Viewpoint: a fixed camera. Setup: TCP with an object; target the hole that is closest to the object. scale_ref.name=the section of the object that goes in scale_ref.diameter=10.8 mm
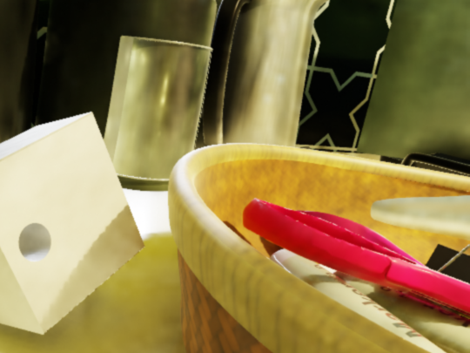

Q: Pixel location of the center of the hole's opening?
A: x=35, y=242

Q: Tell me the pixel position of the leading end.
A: x=373, y=210

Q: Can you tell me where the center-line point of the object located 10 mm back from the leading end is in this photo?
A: x=445, y=215

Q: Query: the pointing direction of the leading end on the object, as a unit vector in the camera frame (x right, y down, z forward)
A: [-0.71, -0.10, 0.70]

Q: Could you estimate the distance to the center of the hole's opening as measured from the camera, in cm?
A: 14.8 cm

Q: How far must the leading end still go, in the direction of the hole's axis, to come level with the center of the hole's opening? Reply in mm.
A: 95.2 mm

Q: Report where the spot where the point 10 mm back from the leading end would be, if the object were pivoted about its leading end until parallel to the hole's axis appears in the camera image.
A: x=446, y=208

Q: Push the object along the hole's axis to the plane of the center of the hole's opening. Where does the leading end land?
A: x=33, y=217

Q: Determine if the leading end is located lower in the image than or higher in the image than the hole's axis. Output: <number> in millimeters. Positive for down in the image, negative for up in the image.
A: -7.2

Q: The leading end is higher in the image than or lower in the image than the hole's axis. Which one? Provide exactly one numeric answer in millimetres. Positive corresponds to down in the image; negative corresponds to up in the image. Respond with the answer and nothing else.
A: -7.2
